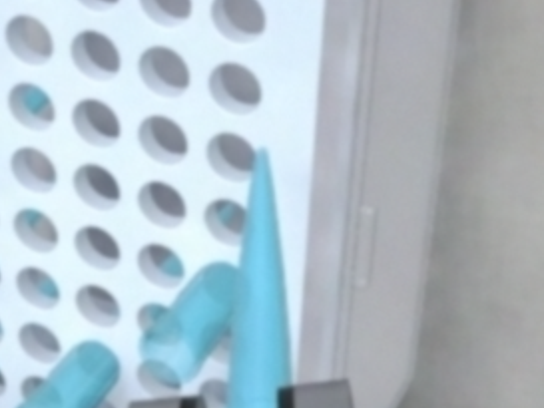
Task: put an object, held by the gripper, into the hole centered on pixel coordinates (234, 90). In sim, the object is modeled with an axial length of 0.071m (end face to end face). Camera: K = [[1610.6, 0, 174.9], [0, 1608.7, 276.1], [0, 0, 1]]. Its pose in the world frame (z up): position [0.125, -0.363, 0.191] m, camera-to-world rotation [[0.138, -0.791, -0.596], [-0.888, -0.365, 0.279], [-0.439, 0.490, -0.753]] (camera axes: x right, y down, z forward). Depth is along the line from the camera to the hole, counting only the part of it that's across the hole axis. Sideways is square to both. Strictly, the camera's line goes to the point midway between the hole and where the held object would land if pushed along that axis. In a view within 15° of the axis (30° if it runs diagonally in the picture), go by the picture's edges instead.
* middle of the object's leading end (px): x=261, y=151
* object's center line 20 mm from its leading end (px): x=261, y=243
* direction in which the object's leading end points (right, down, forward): [0.05, -0.61, 0.79]
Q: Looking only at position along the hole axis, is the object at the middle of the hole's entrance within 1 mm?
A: no
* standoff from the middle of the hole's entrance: 9 mm
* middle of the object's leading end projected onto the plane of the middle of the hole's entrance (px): x=289, y=121
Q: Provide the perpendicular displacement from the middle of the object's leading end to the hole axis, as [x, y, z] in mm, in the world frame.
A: [1.6, 8.4, 0.0]
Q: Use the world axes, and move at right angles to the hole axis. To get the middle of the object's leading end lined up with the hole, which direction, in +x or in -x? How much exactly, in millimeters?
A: 2 mm +x
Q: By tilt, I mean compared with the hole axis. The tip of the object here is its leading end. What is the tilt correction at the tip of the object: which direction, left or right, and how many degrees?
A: Right, 21.3°
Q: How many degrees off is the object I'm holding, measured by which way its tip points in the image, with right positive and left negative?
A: -21.3°
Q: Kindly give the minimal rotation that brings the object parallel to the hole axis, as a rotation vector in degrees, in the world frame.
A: [-24, 1, 0]
